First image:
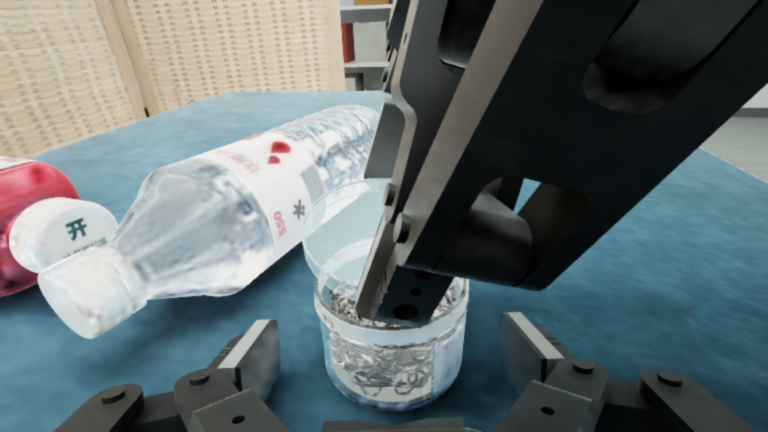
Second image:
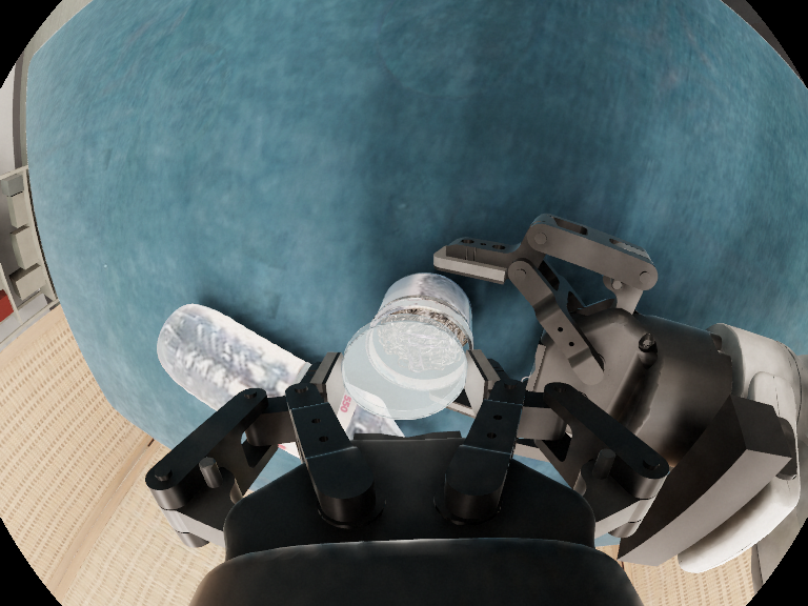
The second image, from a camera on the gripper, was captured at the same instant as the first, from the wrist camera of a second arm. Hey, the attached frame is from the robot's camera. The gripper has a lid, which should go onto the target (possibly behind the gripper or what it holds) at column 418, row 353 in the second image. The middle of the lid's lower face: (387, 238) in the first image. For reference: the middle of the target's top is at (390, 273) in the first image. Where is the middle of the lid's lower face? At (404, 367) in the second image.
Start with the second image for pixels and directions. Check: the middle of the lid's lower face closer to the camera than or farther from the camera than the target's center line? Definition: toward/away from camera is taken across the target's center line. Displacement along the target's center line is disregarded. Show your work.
The second image: leading end at (404, 367), target at (418, 353)
The first image: leading end at (387, 238), target at (390, 273)
Let g be the gap along the axis, d the offset away from the second image's camera, and s the offset to the right in the second image
s ≈ -5.3 mm
In the second image it looks 8.7 mm out along the axis: 0.64 g + 0.77 d + 0.02 s = 8.7
In the first image it looks -0.7 mm across the axis (right is positive): -0.99 d - 0.17 s = -0.7
Solving: g = 11.8 mm, d = 1.6 mm
So: farther
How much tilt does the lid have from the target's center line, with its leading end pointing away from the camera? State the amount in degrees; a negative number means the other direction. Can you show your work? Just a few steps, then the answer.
Leading end at (404, 367)
10 mm back along its center line: (404, 380)
If it were straight, that would be at (400, 381)
The difference has a component of 1.4 px closer to the camera
At about 1.48 px/mm, that's 1.4 / 1.48 = 0.9 mm
Its rear end leans asin(0.9 / 10) = 5° that way, so its leading end points farther from the camera
So: 5
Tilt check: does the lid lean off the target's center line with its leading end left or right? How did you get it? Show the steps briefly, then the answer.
Leading end at (404, 367)
10 mm back along its center line: (404, 380)
If it were straight, that would be at (400, 381)
The difference has a component of 3.6 px right
At about 2.11 px/mm, that's 3.6 / 2.11 = 1.7 mm
Its rear end leans asin(1.7 / 10) = 10° that way, so its leading end points left
So: left
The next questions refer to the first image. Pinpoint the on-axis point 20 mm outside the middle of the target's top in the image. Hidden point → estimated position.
(389, 227)
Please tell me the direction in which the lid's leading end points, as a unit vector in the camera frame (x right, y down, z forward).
[-0.04, 0.78, 0.63]
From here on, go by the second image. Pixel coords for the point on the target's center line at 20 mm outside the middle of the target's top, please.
(412, 379)
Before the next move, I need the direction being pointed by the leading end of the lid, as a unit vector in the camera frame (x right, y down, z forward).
[-0.02, -0.44, 0.90]
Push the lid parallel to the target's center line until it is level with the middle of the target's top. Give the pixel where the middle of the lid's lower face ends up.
(407, 353)
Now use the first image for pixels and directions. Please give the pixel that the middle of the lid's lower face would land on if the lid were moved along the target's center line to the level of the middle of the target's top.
(388, 264)
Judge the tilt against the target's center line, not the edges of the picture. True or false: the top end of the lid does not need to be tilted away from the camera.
False
